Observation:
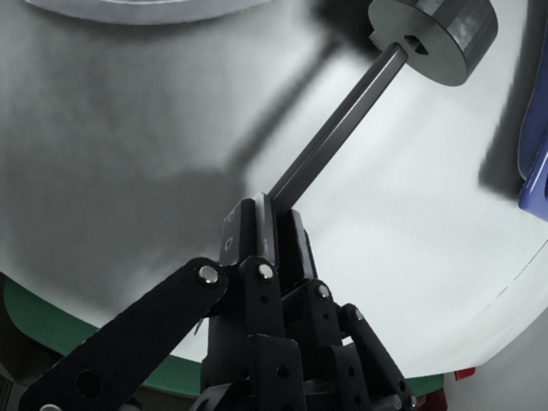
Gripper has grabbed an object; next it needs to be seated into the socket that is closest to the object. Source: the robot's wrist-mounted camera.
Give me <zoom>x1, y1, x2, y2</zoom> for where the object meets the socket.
<zoom>360, 0, 470, 110</zoom>
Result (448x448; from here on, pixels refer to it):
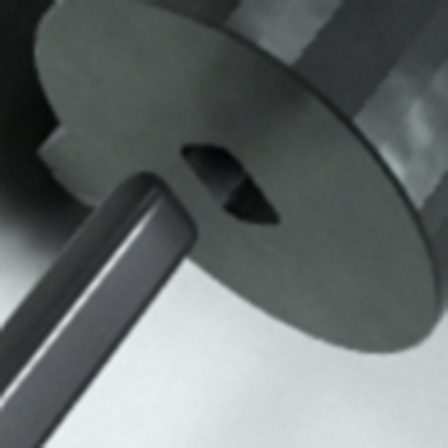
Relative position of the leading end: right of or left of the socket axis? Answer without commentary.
left
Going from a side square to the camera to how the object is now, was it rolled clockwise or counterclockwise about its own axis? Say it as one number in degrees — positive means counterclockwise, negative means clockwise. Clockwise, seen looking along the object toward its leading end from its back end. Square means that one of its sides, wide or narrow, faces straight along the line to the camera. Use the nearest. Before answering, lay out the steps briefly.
Across its leading end, its midline runs from [146, 164] to [193, 226]
Square to the camera, that would run from [135, 168] to [205, 224]
So it's rolled about 33° clockwise
Answer: -33
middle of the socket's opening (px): [229, 184]
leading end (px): [170, 195]
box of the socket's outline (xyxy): [181, 144, 279, 225]
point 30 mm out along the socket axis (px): [69, 382]
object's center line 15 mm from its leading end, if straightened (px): [89, 294]
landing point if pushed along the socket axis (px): [202, 157]
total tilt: 1°
